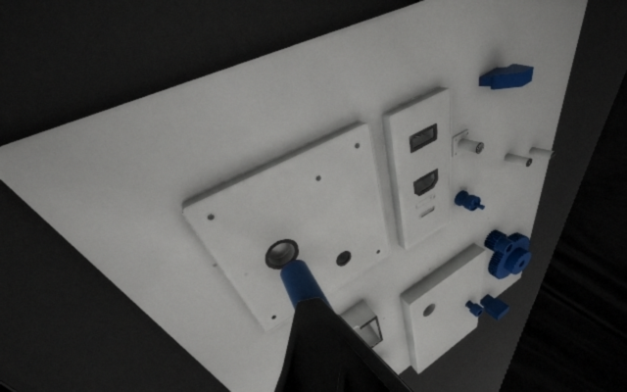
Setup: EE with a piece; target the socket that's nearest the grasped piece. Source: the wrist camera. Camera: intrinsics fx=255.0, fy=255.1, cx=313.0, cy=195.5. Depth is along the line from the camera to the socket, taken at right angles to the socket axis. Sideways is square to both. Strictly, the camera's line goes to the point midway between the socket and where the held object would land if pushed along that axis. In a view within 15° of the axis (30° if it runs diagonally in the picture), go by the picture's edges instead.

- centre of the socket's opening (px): x=282, y=254
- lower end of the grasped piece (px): x=293, y=270
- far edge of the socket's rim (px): x=287, y=263
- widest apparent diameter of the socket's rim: 28 px
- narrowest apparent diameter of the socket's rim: 21 px
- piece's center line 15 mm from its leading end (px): x=303, y=289
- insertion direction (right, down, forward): [-0.43, -0.38, 0.81]
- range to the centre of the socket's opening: 16.3 cm
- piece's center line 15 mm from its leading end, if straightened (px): x=304, y=288
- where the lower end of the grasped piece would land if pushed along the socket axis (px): x=283, y=254
